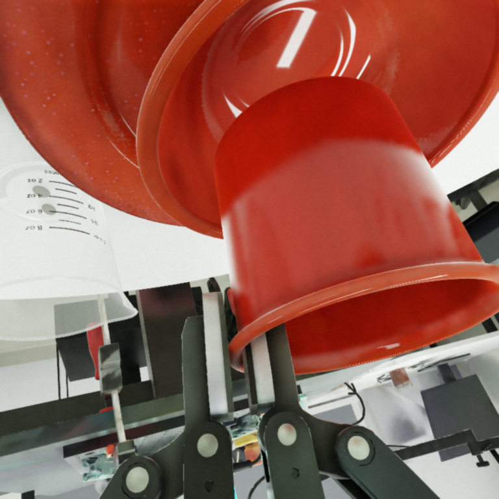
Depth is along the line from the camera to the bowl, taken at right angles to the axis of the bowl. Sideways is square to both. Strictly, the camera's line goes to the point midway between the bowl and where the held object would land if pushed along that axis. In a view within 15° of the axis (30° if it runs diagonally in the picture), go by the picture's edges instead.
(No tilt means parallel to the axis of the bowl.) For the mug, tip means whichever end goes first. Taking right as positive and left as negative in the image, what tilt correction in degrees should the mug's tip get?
-5°

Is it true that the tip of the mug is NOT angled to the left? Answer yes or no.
yes

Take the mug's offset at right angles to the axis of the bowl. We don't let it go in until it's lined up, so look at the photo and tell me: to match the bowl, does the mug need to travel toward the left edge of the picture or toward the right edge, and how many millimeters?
Toward the right edge, 10 mm

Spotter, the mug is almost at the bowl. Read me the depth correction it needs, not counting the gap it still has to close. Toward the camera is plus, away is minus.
-8 mm

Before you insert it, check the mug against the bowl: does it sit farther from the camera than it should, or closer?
Closer

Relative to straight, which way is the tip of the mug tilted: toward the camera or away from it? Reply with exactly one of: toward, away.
away

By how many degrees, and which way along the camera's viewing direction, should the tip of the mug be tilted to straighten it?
4° toward the camera
